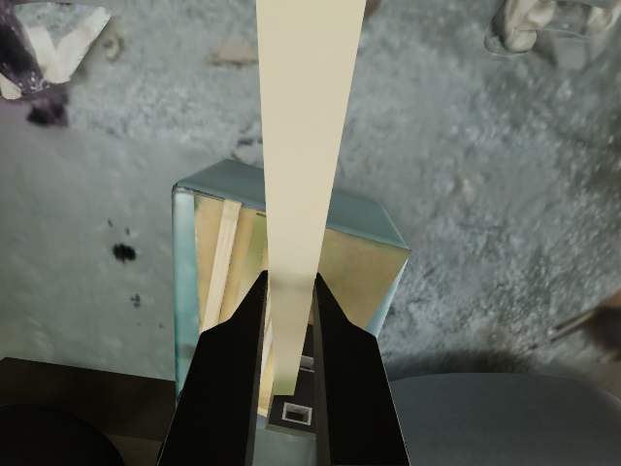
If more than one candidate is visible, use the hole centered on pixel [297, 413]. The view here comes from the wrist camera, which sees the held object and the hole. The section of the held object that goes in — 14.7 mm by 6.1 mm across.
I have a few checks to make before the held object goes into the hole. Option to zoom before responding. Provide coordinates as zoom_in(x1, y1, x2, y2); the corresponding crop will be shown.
zoom_in(240, 340, 340, 440)
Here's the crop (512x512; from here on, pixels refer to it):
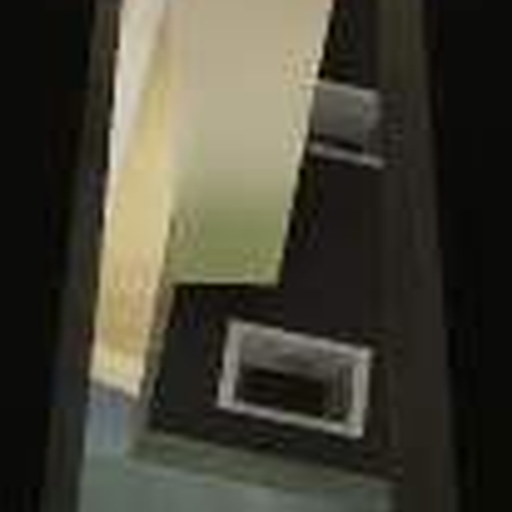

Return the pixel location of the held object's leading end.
(226, 261)

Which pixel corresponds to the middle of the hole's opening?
(295, 377)

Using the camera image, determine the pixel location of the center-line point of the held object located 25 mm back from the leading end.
(229, 217)

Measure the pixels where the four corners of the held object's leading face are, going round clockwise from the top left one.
(177, 237), (277, 239), (276, 285), (174, 283)

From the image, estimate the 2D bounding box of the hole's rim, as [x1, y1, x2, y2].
[230, 330, 358, 426]

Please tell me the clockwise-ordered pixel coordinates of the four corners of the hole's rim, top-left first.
(242, 330), (358, 355), (349, 426), (230, 400)

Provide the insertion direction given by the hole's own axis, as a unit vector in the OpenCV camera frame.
[-0.20, 0.62, 0.76]

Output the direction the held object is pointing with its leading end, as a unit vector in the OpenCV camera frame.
[-0.09, 0.63, 0.77]

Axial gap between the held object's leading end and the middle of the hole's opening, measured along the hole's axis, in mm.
Unclear when looking along the axis: probably 2 to 30 mm. A look from the side would settle it.

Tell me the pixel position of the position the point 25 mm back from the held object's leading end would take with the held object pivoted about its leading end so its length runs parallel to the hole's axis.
(252, 218)

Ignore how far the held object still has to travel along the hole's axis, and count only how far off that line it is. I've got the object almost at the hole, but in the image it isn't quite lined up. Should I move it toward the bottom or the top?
bottom

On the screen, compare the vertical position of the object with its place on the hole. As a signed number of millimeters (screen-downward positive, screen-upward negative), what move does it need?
+13 mm

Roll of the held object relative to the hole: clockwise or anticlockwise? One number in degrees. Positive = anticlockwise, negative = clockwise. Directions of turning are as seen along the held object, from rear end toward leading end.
+9

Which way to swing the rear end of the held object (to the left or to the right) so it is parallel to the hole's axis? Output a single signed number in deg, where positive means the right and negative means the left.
+7

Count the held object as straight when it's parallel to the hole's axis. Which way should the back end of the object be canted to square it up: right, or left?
It should be canted right.

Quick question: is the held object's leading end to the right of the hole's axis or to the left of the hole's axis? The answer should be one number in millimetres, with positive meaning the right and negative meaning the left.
-12

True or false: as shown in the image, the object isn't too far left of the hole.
False
